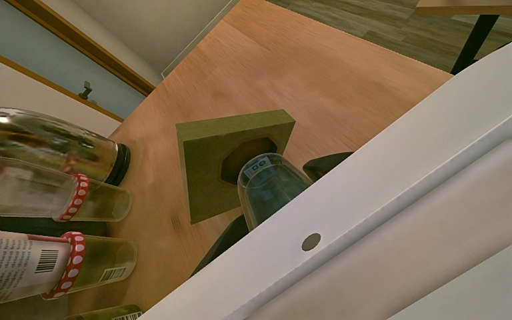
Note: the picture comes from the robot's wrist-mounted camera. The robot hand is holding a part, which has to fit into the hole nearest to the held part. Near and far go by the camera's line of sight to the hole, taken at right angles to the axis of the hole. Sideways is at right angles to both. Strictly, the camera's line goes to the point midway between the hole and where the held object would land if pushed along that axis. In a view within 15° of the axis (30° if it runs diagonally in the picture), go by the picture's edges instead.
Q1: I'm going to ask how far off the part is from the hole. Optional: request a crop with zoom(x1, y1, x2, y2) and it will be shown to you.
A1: zoom(190, 100, 300, 210)
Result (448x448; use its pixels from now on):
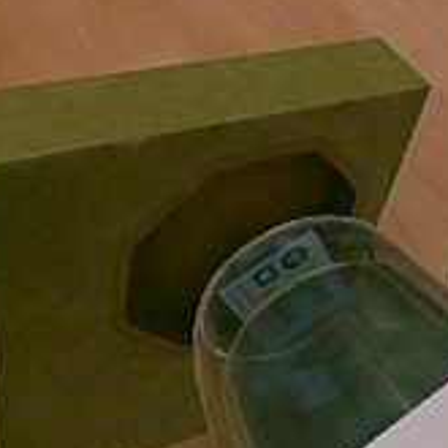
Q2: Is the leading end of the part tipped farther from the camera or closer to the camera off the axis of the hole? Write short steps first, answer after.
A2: If it were straight, the part would be seen about 60° from end-on
It's seen about 55° from end-on
Its rear end leans 60 - 55 = 5° closer to the camera, so its leading end points farther from the camera
Final answer: farther
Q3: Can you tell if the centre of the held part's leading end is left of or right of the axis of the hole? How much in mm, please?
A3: 3.1 mm right
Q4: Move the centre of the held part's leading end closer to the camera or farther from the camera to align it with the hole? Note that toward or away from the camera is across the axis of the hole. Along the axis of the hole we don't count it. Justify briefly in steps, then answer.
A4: Leading end at (285, 290), hole at (244, 255)
Gap along the axis ≈ 4.3 mm
Pushed straight in, it lands at (276, 278)
Its miss has a component of 36.7 px farther from the camera
Scale that way ≈ 2.31 px/mm
Offset = 36.7 / 2.31 = 15.9 mm
Final answer: closer
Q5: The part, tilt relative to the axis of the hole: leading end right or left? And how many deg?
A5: 1° right
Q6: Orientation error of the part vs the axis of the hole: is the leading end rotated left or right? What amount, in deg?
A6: 1° right
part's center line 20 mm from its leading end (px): (326, 352)
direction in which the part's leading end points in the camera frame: [-0.44, -0.64, 0.62]
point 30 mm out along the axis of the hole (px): (313, 355)
